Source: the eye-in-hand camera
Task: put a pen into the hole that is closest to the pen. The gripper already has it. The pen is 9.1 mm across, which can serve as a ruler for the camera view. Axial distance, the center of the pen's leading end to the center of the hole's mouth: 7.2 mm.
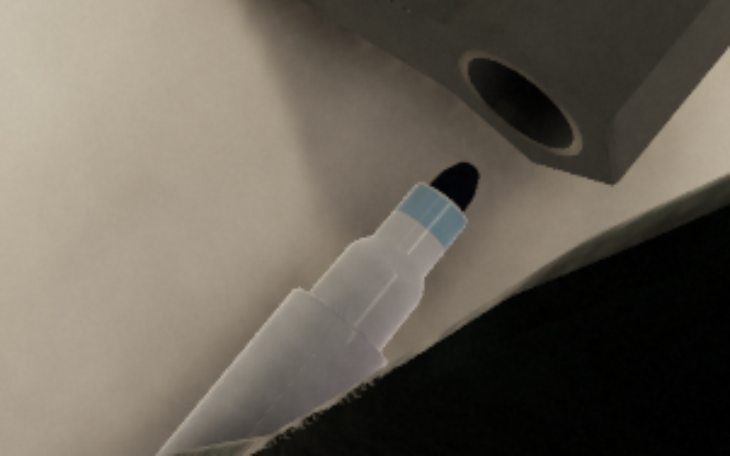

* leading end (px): [472, 166]
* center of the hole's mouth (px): [519, 104]
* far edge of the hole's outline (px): [505, 121]
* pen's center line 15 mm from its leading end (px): [350, 313]
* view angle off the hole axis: 70°
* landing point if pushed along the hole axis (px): [529, 98]
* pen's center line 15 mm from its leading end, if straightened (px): [349, 313]

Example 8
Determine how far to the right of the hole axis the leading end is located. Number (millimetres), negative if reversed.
0.3

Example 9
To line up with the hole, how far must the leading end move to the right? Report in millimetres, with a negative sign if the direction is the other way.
-0.3

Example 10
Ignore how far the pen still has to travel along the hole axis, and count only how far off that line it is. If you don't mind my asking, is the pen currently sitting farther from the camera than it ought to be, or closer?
closer

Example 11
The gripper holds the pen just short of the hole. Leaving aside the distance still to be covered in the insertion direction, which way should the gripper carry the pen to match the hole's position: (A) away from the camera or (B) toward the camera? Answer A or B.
A

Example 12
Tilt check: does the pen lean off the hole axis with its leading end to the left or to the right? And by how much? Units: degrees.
0°

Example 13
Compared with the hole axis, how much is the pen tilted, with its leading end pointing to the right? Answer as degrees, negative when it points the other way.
0
